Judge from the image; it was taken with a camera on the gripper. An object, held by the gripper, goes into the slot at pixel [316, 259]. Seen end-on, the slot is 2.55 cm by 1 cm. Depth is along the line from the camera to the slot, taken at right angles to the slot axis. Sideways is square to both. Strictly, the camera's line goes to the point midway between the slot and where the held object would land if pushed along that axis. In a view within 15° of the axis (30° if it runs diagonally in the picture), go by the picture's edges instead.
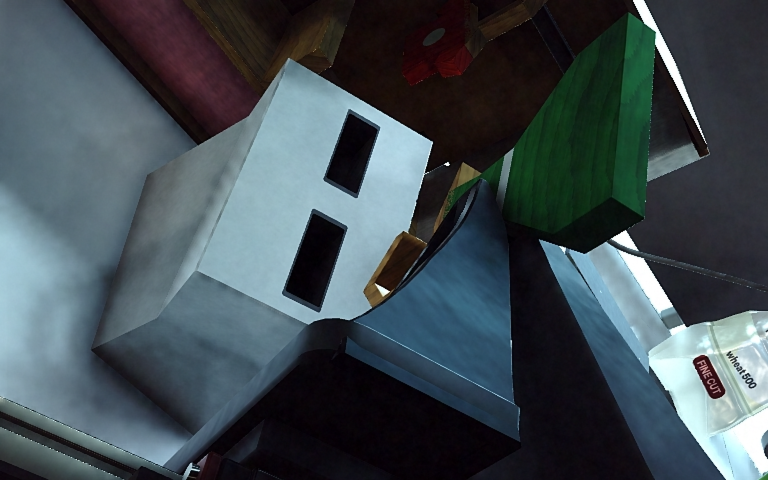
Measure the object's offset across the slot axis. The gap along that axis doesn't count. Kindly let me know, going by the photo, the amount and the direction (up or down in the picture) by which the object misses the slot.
Down, 16.9 mm

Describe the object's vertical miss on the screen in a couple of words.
Too far down
